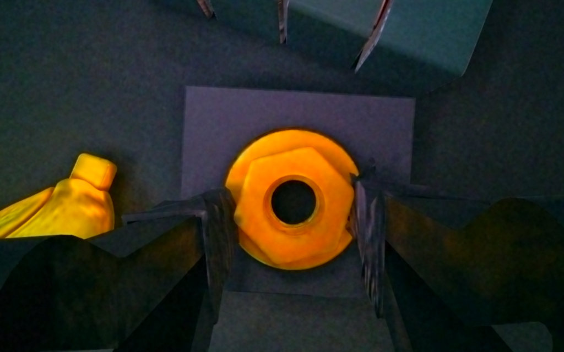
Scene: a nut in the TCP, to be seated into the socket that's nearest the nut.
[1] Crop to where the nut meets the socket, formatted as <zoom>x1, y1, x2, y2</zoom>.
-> <zoom>170, 30, 420, 280</zoom>
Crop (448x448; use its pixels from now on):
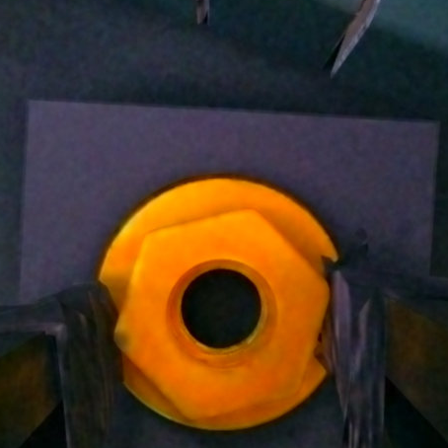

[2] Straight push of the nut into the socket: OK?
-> Yes. It's lined up and straight, so push it straight in.
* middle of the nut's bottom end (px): (221, 304)
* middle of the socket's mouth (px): (219, 299)
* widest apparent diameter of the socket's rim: 251 px
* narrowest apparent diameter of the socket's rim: 249 px
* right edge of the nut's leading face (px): (346, 304)
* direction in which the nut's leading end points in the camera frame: [0.02, -0.05, 1.00]

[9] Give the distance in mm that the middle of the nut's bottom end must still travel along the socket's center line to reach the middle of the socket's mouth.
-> Unclear from nearly end-on: roughly 1 to 14 mm. A look from the side would settle it.
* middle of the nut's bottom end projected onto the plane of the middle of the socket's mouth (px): (220, 301)
